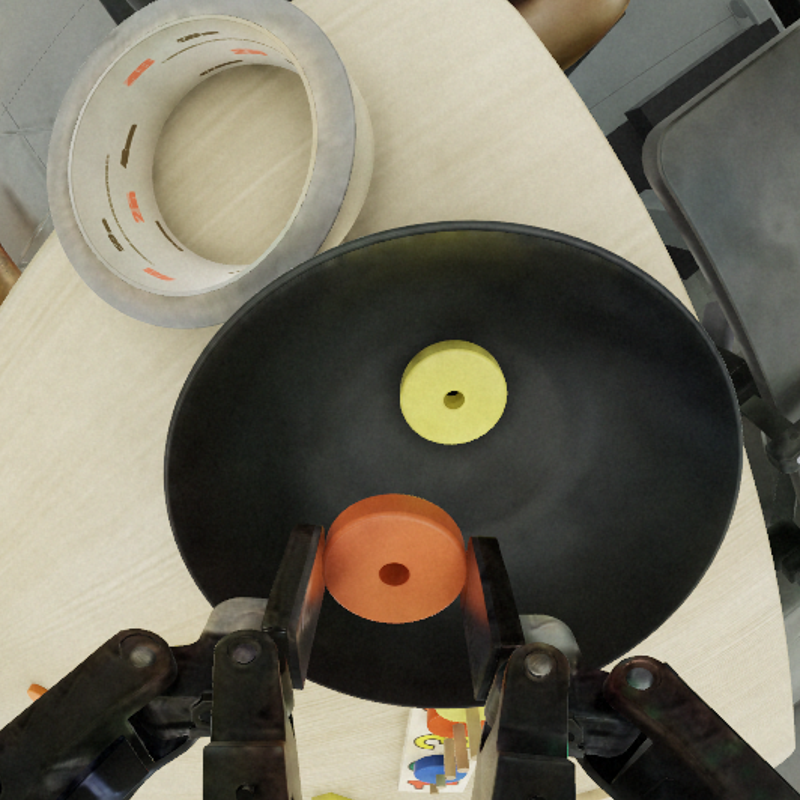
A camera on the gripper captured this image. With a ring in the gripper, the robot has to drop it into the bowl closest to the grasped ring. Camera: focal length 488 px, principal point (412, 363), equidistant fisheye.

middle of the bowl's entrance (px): (465, 552)
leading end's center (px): (394, 550)
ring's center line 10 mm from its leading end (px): (394, 573)
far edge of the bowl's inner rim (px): (461, 706)
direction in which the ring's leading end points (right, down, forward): [-0.02, -0.25, 0.97]
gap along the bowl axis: 0.22 cm
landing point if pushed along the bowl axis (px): (395, 545)

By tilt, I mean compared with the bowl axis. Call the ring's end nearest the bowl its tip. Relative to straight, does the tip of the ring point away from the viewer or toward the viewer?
away

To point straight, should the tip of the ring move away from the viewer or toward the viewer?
toward

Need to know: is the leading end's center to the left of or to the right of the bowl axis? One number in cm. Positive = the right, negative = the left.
-1.90

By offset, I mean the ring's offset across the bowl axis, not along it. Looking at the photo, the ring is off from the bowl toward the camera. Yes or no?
Yes

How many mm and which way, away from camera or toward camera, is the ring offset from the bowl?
3.7 mm toward the camera.
